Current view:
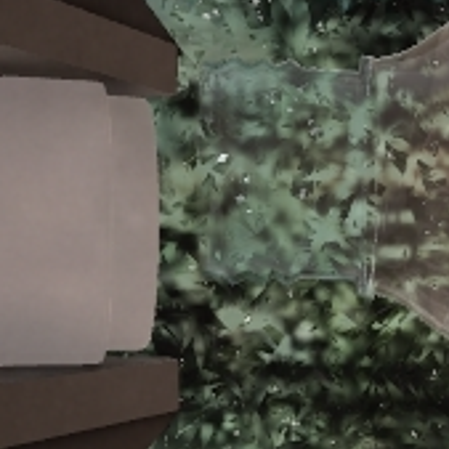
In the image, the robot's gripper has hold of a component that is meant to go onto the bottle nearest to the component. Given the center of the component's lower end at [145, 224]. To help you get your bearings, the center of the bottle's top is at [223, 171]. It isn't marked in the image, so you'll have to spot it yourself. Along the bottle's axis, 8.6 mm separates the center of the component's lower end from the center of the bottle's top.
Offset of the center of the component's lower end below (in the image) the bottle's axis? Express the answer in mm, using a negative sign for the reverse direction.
6.5

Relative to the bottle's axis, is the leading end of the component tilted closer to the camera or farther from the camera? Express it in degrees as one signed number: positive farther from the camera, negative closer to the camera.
11

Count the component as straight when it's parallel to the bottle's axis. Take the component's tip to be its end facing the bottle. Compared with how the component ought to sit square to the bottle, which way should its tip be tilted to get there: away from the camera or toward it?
Toward it

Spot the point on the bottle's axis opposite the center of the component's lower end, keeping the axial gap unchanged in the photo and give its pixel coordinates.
[145, 168]

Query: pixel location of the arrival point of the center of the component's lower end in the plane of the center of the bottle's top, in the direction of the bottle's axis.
[223, 226]

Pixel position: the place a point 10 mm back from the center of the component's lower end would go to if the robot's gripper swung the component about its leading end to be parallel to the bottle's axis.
[50, 222]
